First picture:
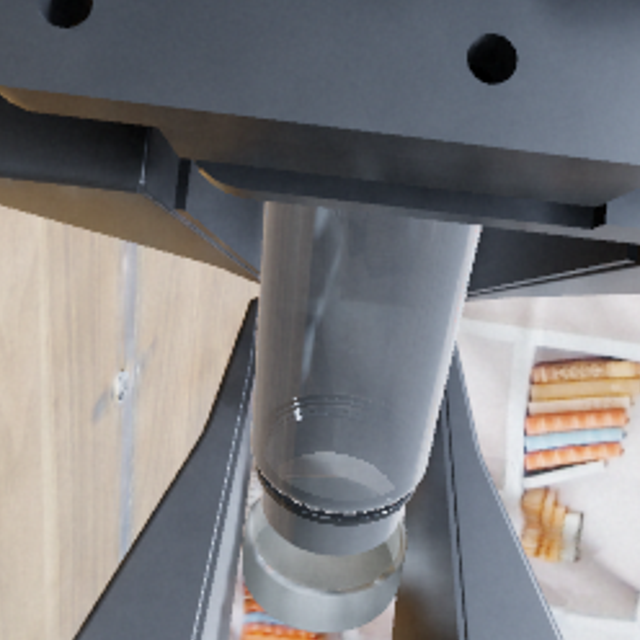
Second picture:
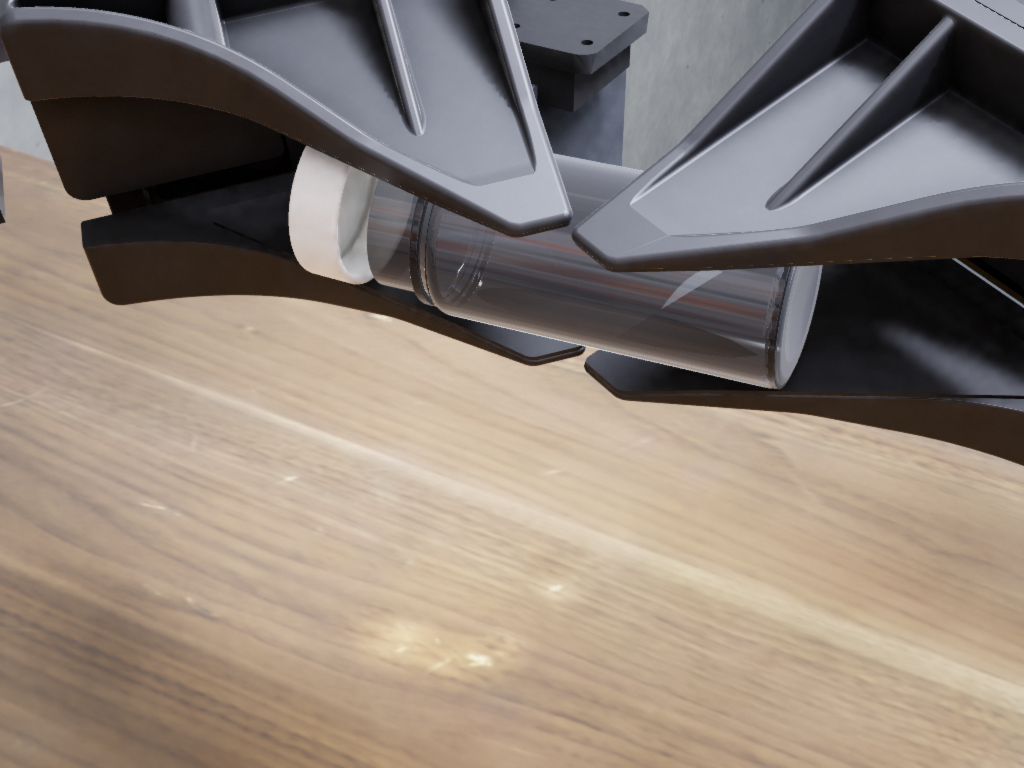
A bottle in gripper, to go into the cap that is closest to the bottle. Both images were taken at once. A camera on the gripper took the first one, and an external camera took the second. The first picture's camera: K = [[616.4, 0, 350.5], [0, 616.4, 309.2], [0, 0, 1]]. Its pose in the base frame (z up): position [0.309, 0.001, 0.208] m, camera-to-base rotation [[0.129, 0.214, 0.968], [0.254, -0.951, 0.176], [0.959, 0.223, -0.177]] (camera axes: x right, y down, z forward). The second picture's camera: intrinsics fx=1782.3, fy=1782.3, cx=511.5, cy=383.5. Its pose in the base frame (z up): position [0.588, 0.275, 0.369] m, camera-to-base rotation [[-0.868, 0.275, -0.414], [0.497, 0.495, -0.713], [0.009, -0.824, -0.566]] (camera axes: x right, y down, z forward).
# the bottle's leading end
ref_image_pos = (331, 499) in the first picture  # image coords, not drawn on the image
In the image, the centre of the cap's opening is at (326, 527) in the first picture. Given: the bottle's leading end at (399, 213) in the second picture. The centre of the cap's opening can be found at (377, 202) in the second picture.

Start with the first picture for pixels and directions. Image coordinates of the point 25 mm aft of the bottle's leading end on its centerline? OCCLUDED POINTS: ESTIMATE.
(345, 405)

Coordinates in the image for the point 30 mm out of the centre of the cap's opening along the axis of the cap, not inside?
(343, 412)

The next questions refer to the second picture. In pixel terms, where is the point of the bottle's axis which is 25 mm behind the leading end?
(511, 237)

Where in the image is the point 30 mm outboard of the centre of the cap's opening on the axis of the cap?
(507, 234)

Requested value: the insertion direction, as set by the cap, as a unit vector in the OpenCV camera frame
[-0.90, -0.26, 0.34]

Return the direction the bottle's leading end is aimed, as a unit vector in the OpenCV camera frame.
[-0.93, -0.22, 0.31]

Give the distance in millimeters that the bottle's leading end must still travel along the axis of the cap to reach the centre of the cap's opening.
6 mm

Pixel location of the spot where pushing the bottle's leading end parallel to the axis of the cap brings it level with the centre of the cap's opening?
(372, 206)

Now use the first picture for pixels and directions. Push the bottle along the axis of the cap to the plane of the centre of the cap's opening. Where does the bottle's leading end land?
(328, 521)

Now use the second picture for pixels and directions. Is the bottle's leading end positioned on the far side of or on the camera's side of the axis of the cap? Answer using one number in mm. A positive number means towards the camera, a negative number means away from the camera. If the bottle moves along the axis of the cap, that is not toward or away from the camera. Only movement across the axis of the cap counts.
2

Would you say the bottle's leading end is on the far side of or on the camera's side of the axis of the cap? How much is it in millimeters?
2 mm to the camera's side

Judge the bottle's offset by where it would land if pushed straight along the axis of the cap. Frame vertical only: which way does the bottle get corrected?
Toward the top

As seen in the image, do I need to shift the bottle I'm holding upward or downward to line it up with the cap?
upward

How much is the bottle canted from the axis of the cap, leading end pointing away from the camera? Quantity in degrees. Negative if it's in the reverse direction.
-2

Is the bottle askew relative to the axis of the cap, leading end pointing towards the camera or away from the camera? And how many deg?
2° towards

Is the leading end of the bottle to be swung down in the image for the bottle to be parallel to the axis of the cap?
No

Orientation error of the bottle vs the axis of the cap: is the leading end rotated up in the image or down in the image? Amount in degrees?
2° down

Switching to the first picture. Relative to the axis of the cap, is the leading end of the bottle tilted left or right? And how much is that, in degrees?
0°
